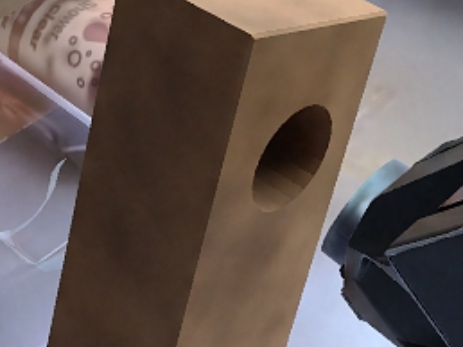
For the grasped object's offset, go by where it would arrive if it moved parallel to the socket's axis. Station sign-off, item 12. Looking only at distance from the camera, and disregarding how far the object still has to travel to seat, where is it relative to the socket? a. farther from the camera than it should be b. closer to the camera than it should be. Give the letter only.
a
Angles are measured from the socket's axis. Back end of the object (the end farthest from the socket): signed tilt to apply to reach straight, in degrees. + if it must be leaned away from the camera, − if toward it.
-13°
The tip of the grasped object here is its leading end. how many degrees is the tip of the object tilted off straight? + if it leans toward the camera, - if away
+13°
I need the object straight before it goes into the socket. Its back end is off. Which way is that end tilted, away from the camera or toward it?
Away from the camera.
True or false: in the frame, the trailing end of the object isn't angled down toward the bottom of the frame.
False
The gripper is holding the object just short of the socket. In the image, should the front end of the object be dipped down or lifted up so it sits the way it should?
down
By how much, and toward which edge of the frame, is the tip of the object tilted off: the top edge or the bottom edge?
8° toward the top edge
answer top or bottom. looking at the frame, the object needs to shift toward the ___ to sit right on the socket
top
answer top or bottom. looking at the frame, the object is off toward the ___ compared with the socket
bottom
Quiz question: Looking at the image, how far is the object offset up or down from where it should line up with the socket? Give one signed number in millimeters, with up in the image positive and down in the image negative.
-0.9 mm
